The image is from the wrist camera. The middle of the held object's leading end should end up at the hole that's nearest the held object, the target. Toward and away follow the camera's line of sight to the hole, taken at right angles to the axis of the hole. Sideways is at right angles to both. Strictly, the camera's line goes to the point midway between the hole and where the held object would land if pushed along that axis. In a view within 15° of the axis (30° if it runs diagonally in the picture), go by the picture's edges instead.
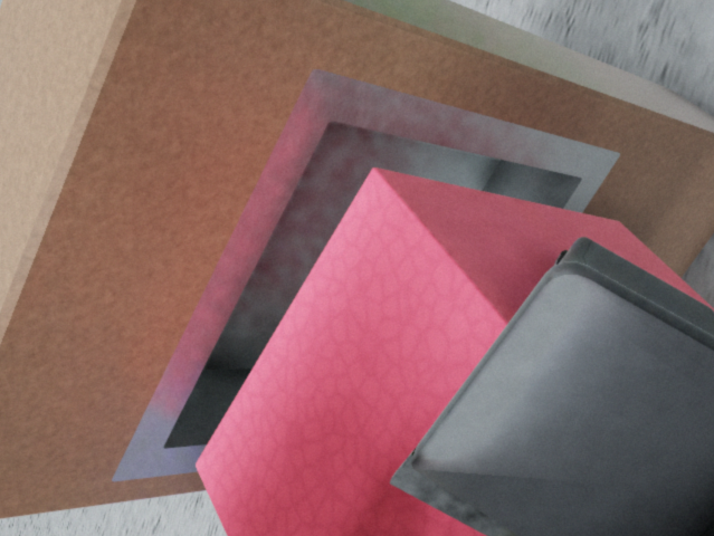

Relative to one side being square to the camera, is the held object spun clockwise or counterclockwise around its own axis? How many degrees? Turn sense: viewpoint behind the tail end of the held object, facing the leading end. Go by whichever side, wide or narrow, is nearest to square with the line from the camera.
Counterclockwise, 32°
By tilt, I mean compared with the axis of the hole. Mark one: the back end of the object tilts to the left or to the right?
left
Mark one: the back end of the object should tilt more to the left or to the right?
right
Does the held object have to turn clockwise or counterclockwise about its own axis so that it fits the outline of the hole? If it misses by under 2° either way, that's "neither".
neither
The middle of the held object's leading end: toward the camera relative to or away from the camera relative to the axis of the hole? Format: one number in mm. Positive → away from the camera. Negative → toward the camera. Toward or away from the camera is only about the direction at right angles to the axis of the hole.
-0.4
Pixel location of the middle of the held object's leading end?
(418, 335)
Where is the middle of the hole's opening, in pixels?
(386, 304)
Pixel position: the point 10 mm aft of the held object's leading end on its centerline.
(449, 378)
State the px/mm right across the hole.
5.7
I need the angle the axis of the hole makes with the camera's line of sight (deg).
56°
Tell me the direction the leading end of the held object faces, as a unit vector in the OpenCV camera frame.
[-0.47, -0.61, 0.64]
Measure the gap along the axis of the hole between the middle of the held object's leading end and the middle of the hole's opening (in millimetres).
9.2 mm
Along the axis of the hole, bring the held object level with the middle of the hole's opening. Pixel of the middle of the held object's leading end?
(387, 301)
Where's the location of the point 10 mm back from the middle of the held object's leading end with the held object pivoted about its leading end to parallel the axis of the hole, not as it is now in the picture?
(453, 376)
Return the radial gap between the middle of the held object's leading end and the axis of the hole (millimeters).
0.6 mm
